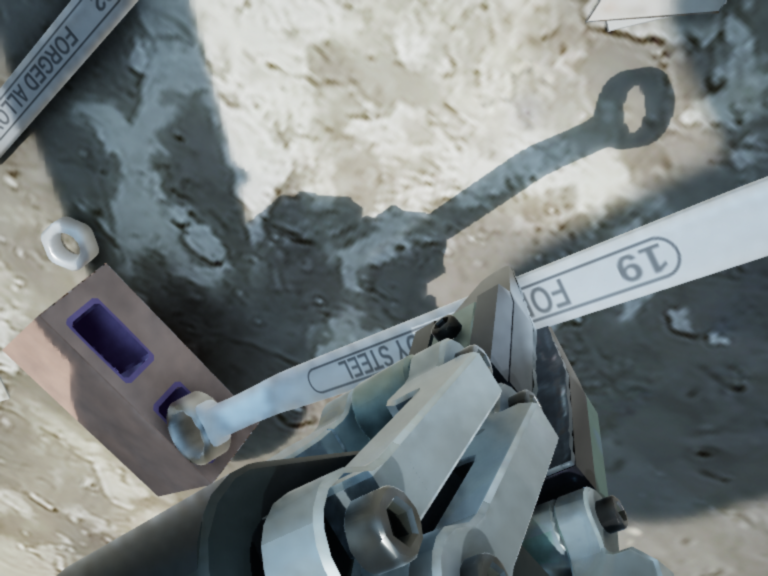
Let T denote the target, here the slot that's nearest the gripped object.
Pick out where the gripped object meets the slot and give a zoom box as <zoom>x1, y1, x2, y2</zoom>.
<zoom>110, 340, 320, 550</zoom>
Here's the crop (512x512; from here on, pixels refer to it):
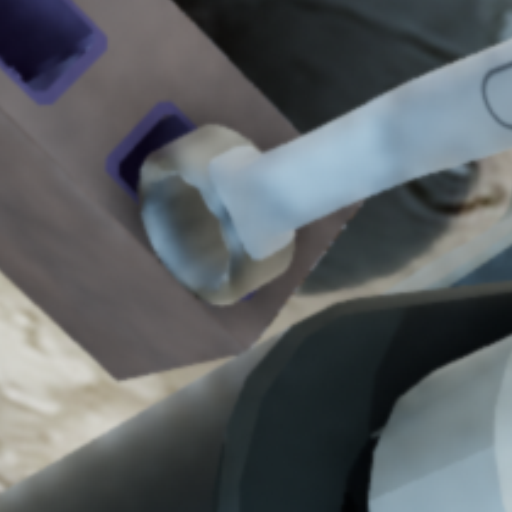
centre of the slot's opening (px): (204, 200)
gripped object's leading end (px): (178, 227)
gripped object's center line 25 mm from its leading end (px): (255, 200)
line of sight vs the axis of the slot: 28°
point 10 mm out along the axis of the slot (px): (233, 189)
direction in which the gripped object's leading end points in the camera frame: [-0.66, 0.31, 0.68]
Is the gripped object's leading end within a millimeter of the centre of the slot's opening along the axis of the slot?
yes
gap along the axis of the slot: 0.6 mm
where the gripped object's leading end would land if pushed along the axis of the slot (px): (176, 227)
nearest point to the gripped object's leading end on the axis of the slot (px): (205, 200)
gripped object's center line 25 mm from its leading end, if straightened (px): (254, 200)
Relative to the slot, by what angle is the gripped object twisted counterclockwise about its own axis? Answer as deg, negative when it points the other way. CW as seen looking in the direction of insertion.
-20
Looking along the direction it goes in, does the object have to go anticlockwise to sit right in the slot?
Yes
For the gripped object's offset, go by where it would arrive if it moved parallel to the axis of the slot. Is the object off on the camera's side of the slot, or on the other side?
the camera's side
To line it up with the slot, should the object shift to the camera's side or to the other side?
the other side
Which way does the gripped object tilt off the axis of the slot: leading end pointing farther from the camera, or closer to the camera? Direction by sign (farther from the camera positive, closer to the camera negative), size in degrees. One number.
0
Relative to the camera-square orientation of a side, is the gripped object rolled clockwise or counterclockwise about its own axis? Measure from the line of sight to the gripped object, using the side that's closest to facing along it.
counterclockwise
